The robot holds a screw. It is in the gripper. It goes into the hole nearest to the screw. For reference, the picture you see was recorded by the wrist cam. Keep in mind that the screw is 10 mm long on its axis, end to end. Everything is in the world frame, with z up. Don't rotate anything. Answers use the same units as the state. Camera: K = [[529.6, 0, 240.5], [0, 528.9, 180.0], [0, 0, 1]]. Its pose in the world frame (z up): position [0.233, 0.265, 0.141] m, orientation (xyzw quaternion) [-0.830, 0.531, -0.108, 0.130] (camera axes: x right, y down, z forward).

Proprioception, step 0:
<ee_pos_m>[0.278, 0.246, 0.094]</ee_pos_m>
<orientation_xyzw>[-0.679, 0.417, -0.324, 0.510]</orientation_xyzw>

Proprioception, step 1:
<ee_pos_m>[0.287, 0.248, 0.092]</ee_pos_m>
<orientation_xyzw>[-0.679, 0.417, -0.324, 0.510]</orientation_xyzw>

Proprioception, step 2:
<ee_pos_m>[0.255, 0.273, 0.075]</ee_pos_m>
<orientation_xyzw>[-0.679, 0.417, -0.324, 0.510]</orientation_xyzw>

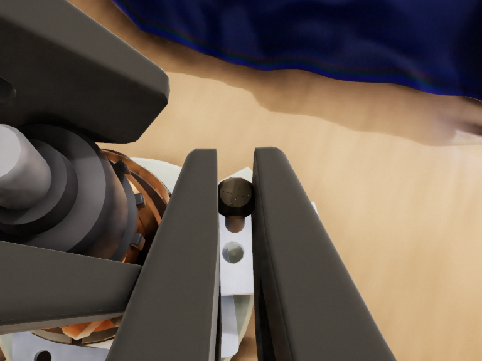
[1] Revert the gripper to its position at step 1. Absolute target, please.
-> [0.287, 0.248, 0.092]
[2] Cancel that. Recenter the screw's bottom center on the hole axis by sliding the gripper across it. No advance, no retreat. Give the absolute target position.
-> [0.257, 0.273, 0.075]
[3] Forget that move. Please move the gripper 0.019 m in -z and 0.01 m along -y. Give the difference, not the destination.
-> [0.000, -0.010, -0.019]
